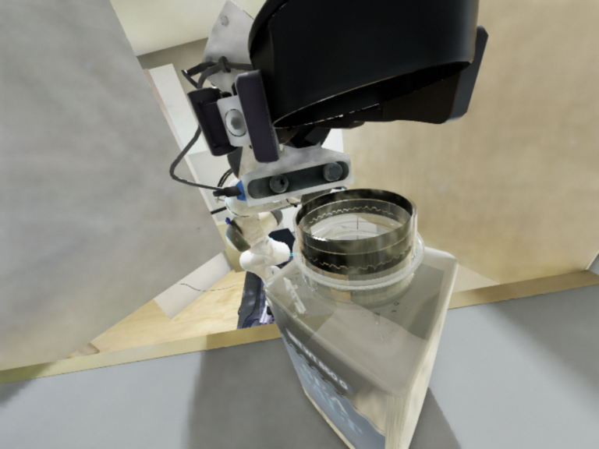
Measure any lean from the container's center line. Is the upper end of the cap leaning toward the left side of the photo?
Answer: Yes
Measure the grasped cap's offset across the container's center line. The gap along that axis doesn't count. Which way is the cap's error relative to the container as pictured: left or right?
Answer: Right
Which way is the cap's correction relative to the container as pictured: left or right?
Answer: Left
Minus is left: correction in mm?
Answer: -4.2 mm
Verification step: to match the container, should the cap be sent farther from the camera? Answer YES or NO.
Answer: YES
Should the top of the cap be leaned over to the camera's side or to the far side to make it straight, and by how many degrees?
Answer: To the camera's side, 5 degrees.
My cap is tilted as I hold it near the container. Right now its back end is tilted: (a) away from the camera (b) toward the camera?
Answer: a
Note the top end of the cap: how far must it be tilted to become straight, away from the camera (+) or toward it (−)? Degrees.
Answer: -5°
